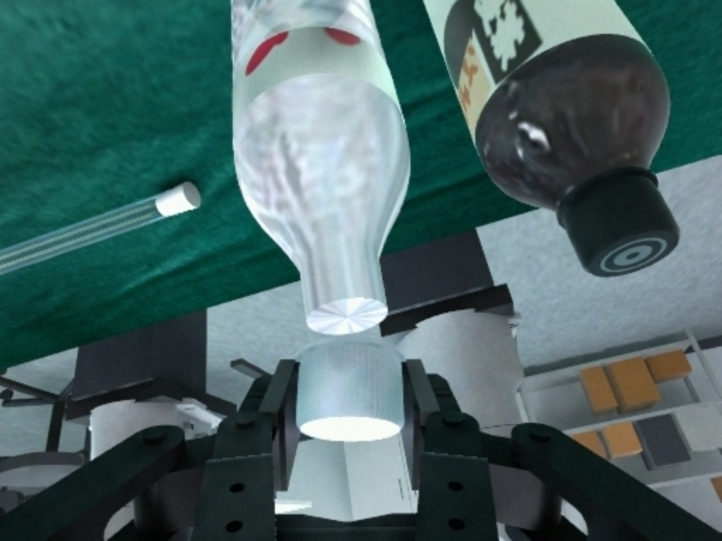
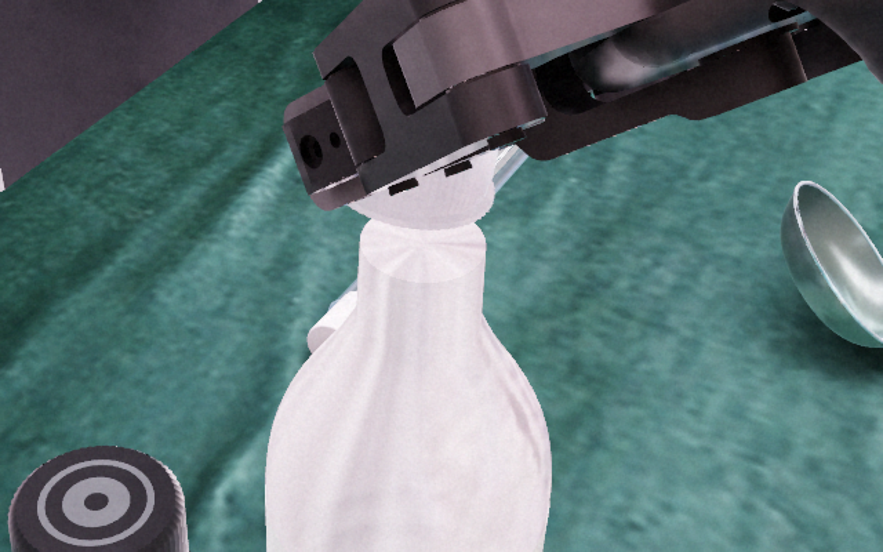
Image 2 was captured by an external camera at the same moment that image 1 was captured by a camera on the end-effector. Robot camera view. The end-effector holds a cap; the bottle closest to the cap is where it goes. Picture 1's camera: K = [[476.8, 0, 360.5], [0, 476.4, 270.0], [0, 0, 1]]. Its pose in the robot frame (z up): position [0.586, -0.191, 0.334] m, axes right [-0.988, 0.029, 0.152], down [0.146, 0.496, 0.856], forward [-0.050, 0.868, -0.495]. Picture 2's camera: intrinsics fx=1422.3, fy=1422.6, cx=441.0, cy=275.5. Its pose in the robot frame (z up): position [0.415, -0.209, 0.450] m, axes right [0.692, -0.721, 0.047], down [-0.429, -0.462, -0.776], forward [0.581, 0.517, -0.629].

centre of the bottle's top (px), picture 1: (347, 317)
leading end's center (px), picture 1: (350, 358)
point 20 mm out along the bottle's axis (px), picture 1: (356, 378)
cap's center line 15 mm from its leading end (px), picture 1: (350, 406)
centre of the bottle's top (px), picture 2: (423, 241)
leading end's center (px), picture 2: (409, 183)
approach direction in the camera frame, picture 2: [-0.05, 0.78, 0.63]
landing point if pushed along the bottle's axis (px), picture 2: (408, 228)
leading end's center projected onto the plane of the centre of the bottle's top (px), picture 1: (345, 324)
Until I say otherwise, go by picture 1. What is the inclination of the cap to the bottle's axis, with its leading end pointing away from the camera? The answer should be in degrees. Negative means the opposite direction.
2
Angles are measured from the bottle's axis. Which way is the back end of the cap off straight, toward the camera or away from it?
Toward the camera, by 2°.
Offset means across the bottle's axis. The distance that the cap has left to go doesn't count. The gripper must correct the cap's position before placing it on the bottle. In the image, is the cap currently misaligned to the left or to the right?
To the left
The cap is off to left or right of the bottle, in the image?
Left
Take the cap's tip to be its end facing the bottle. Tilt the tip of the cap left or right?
Left
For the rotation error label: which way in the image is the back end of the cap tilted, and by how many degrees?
Left, 9°
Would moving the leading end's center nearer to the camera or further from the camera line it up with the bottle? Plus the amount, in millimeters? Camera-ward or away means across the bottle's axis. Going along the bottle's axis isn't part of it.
nearer, 5 mm
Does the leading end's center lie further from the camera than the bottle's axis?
yes
